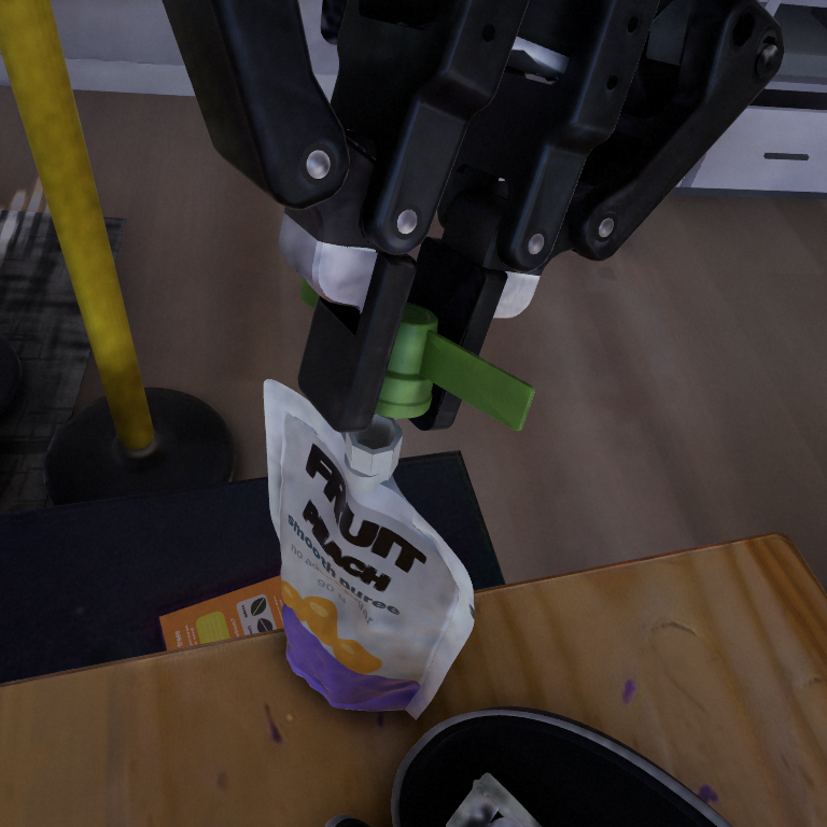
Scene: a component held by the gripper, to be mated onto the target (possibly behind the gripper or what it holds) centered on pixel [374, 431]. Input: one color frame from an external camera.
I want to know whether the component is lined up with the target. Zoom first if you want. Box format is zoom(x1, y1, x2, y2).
zoom(230, 250, 480, 500)
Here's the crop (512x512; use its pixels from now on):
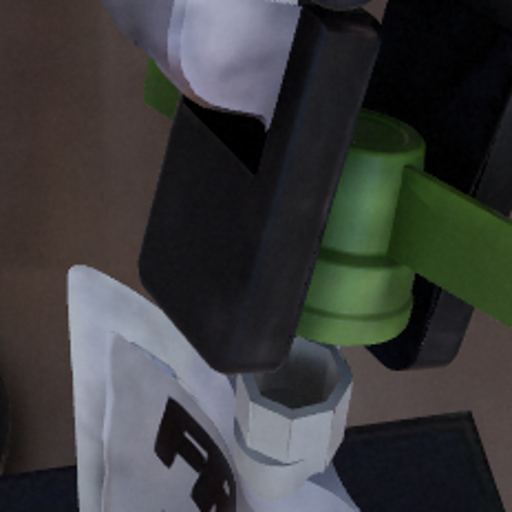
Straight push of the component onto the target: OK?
No. Swing the component's upper end 4° to the left and 25° toward the viewer, pivoting on its bottom. Move the component 2 mm to the left and 2 mm toward the viewer. Then slide it straight on.
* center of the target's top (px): [296, 371]
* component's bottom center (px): [323, 305]
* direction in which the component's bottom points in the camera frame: [-0.21, 0.87, 0.45]
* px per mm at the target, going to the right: 9.2
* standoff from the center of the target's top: 9 mm
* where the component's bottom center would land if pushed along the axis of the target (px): [315, 357]
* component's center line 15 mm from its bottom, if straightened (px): [337, 207]
